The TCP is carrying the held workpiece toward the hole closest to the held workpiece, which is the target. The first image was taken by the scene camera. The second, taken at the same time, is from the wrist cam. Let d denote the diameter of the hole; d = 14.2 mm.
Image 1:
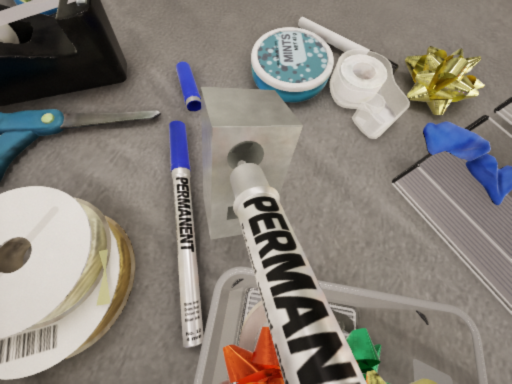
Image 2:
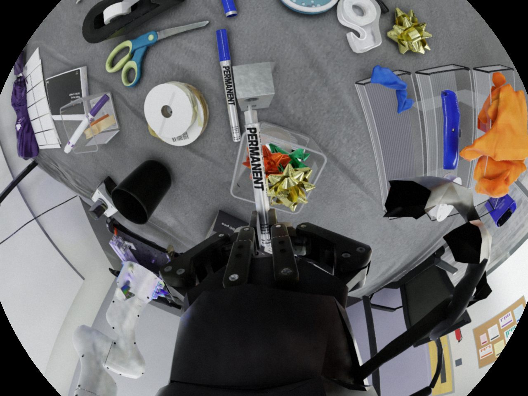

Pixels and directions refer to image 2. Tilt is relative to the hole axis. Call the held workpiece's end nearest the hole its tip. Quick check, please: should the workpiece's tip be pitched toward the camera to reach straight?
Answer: Yes
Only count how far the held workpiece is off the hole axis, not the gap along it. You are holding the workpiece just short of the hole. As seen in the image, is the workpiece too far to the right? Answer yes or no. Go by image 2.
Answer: No
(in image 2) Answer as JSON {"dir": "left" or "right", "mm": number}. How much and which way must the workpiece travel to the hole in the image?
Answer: {"dir": "right", "mm": 3}
